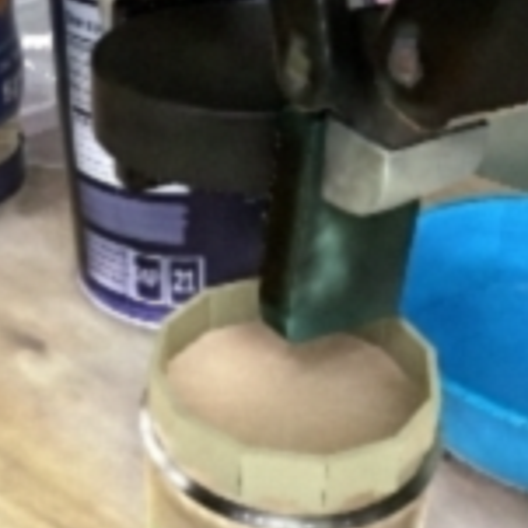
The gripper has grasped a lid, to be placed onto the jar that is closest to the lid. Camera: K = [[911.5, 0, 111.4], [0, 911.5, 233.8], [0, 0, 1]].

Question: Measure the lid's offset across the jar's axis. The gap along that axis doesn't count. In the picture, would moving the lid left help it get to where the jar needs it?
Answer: No

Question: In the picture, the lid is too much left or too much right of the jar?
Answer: Too much left

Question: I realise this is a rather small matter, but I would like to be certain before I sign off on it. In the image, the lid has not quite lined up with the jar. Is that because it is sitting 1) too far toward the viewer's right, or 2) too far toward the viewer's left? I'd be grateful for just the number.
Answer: 2

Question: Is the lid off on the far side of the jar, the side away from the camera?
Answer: Yes

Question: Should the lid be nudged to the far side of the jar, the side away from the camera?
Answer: No
